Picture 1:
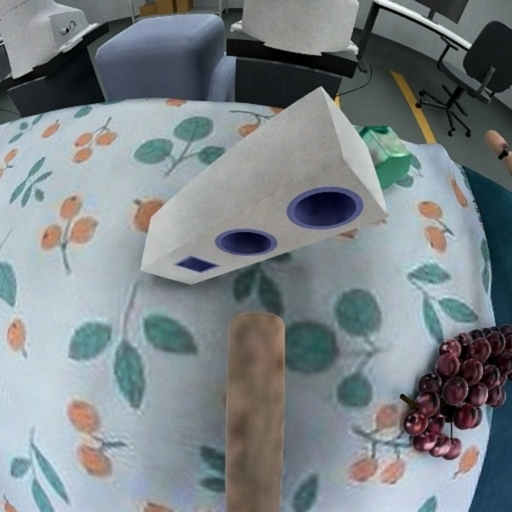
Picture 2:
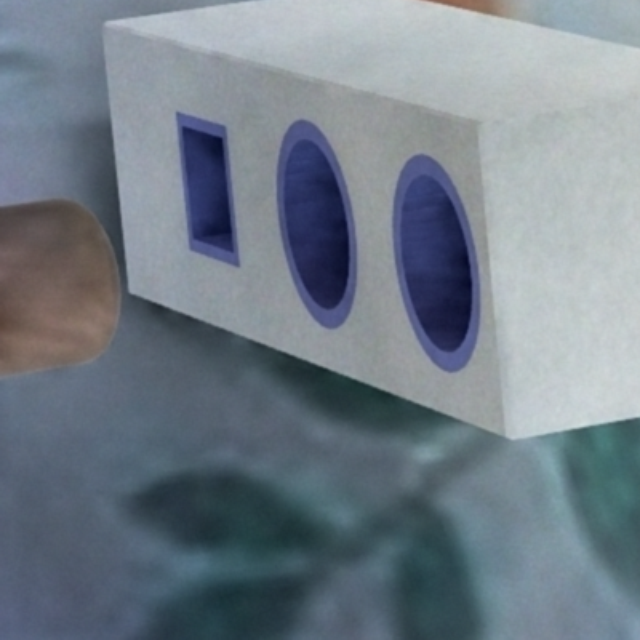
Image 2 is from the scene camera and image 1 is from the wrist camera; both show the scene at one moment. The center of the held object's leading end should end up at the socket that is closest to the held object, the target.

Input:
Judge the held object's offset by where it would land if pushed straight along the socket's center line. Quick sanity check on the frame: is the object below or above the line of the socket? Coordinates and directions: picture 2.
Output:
Below
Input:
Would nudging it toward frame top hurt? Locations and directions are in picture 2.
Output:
No
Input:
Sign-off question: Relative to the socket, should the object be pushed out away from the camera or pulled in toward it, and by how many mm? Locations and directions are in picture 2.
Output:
Out away from the camera, 5.1 mm
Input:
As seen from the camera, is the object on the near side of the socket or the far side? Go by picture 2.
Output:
near
